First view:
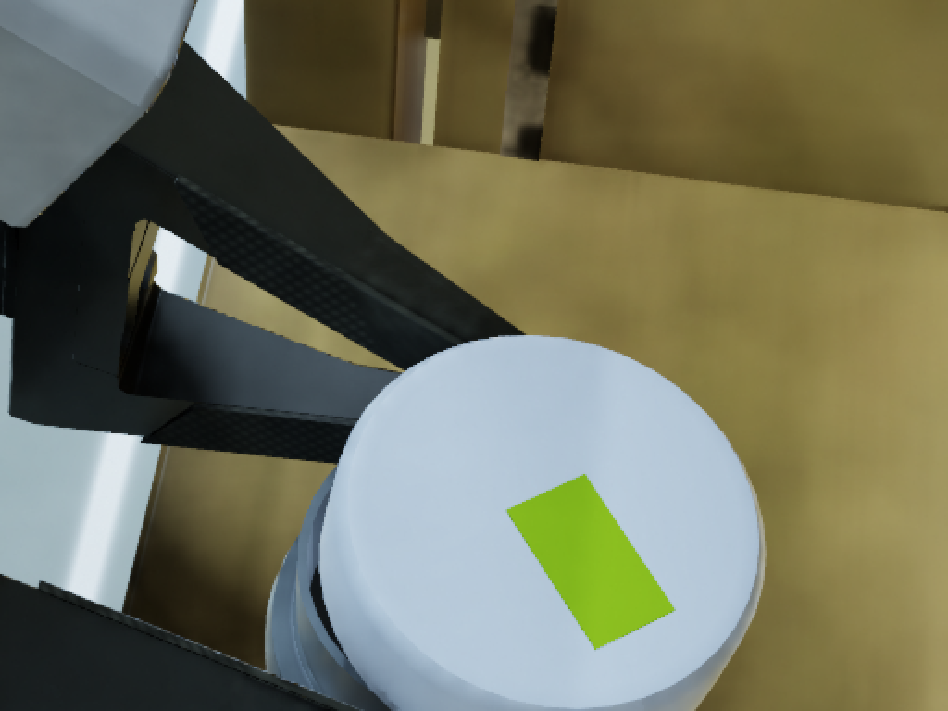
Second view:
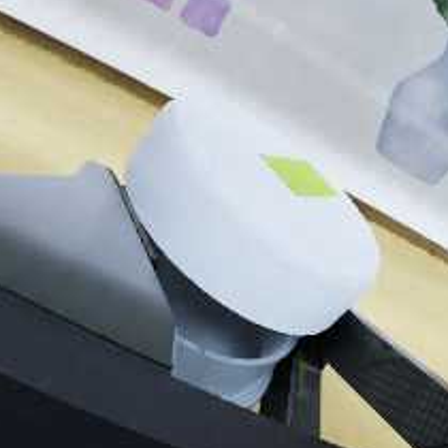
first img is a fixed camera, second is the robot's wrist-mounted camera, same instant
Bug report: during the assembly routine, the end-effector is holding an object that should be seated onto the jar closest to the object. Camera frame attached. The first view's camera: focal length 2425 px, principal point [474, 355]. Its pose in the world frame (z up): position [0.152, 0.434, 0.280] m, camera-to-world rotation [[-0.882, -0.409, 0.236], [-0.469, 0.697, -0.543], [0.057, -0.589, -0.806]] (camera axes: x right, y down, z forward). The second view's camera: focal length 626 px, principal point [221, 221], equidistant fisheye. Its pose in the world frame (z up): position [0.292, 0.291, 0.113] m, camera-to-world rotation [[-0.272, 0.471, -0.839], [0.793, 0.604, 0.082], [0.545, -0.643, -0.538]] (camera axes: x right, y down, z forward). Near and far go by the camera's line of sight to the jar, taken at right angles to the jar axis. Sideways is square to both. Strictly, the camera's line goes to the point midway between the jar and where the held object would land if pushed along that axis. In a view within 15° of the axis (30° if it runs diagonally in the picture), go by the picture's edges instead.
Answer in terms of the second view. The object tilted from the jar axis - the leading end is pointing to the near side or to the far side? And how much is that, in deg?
7.9° to the near side
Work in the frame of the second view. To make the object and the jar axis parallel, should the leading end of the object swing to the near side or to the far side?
far side
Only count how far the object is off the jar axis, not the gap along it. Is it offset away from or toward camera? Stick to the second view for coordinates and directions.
Away
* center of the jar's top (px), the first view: [481, 561]
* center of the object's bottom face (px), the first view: [529, 573]
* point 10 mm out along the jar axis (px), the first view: [486, 513]
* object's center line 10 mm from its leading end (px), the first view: [547, 531]
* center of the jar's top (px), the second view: [210, 262]
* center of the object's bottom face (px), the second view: [234, 235]
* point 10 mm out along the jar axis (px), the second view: [243, 225]
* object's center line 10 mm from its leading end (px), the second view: [268, 194]
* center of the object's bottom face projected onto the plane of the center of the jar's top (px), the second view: [223, 247]
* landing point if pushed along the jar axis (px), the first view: [527, 589]
